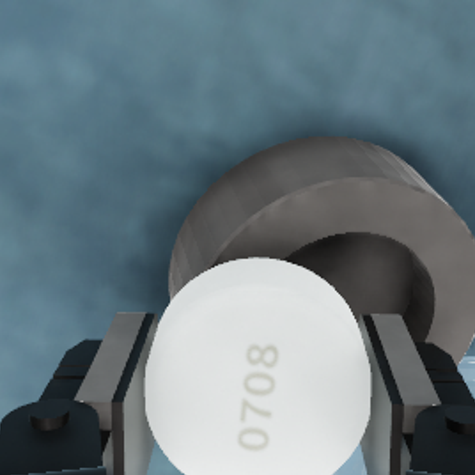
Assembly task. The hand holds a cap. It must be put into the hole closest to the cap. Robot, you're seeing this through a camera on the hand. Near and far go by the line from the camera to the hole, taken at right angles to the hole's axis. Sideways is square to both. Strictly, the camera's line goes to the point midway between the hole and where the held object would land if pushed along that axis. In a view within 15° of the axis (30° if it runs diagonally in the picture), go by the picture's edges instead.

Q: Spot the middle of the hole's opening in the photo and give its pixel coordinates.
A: (341, 321)

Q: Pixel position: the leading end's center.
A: (258, 355)

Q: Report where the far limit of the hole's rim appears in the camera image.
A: (373, 391)

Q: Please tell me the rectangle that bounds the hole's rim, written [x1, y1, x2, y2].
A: [243, 232, 434, 404]

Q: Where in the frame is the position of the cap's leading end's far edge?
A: (298, 442)

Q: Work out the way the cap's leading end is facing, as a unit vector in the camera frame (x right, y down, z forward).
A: [0.01, -0.19, 0.98]

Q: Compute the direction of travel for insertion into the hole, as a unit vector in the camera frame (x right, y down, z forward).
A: [-0.23, -0.39, 0.89]

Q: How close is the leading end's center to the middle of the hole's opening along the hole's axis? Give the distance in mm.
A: 6.4 mm

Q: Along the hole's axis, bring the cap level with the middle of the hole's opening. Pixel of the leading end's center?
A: (249, 333)

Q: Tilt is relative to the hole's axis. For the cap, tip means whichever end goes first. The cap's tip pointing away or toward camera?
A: away

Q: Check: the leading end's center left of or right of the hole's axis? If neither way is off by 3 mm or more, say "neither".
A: Left

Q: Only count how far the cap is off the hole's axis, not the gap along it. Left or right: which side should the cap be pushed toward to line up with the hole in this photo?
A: right

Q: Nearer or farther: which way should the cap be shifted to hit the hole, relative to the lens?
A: Farther

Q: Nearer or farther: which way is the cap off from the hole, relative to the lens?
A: Nearer

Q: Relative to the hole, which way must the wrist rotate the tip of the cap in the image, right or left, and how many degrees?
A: Left, 8 degrees

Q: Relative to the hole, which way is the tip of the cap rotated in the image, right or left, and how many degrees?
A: Right, 8 degrees

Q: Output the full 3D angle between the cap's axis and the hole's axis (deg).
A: 19
